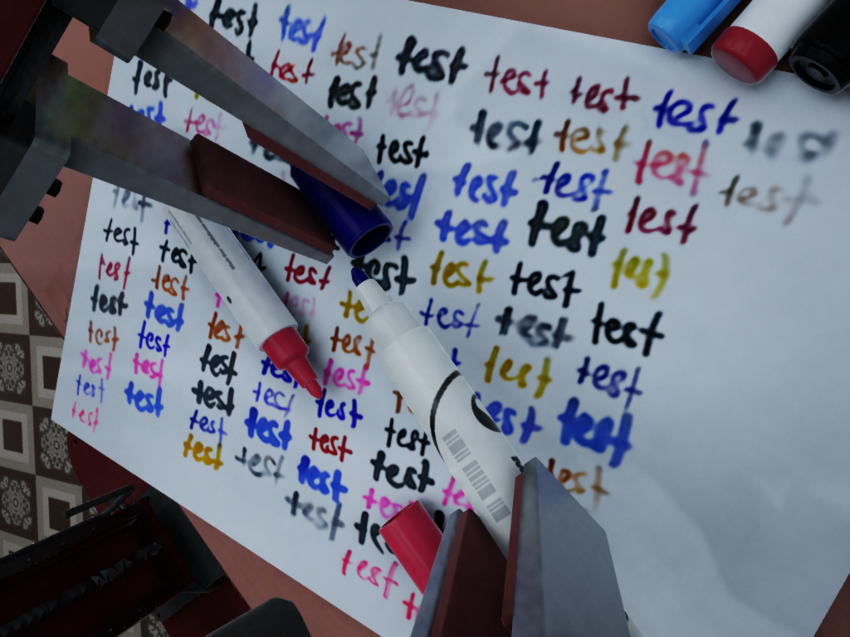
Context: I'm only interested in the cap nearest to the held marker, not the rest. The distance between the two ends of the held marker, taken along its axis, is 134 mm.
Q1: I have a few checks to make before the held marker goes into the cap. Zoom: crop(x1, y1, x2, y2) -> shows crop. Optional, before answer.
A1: crop(260, 190, 440, 370)
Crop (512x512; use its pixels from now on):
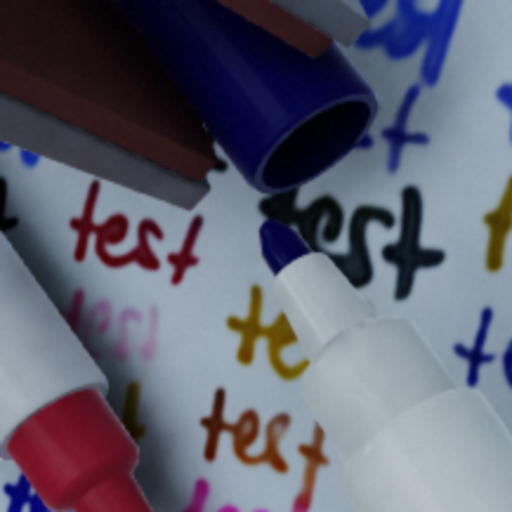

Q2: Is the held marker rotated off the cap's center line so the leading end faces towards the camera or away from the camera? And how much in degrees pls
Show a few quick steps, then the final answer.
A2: If it were straight, the held marker would be seen about 69° from end-on
It's seen about 64° from end-on
Its back end leans 69 - 64 = 5° towards the camera, so its leading end points away from the camera
=> 5 deg away

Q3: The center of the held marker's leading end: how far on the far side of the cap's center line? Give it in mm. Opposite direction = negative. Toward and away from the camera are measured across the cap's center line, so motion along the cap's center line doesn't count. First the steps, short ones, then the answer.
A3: Leading end at [264, 220], cap at [316, 145]
Gap along the axis ≈ 6.0 mm
Pushed straight in, it lands at [230, 174]
Its miss has a component of 27.9 px towards the camera
Scale that way ≈ 3.77 px/mm
Offset = 27.9 / 3.77 = 7.4 mm
=> -7.4

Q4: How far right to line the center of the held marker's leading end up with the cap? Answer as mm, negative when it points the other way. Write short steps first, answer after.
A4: Leading end at [264, 220], cap at [316, 145]
Gap along the axis ≈ 6.0 mm
Pushed straight in, it lands at [230, 174]
Its miss has a component of 86.6 px left
Scale that way ≈ 9.84 px/mm
Offset = 86.6 / 9.84 = 8.8 mm
=> 8.8
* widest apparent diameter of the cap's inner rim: 130 px
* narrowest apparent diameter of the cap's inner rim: 49 px
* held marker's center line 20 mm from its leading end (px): [371, 379]
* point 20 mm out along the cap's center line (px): [429, 293]
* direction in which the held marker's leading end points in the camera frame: [-0.54, -0.78, 0.30]
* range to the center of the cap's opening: 16.3 cm
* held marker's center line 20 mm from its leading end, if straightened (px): [381, 379]
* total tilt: 6 deg
